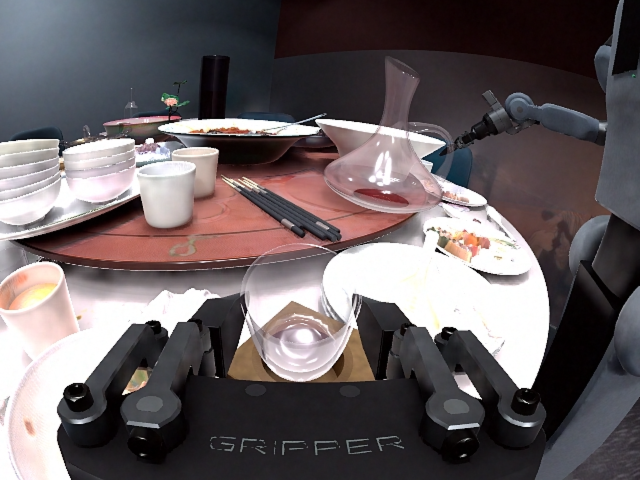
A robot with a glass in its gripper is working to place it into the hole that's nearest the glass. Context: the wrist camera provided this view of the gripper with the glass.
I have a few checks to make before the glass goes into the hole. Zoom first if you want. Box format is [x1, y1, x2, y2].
[130, 190, 400, 460]
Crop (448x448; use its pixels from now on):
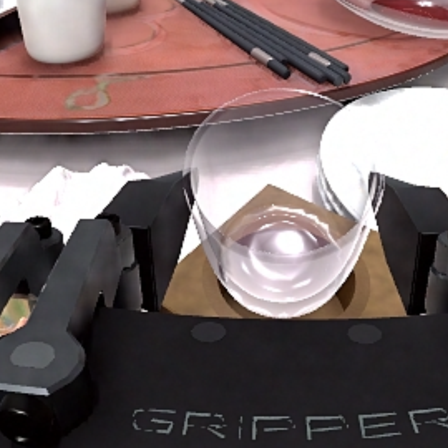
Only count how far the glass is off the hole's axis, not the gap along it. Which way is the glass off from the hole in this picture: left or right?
left
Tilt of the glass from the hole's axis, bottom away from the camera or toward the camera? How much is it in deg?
away, 22 degrees
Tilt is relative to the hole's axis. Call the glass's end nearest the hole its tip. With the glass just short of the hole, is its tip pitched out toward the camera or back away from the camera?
Back away from the camera
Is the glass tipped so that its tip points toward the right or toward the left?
Its tip points toward the right.
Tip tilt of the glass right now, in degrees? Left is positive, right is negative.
-2°
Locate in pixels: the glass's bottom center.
(281,258)
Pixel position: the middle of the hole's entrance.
(286,275)
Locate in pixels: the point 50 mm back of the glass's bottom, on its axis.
(283,198)
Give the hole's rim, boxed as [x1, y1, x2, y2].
[216, 228, 355, 331]
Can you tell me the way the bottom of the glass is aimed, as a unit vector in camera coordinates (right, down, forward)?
[-0.07, 0.66, 0.75]
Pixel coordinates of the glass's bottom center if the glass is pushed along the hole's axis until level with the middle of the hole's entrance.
(280,275)
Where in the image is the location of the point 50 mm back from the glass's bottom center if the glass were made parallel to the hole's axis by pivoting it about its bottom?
(293,153)
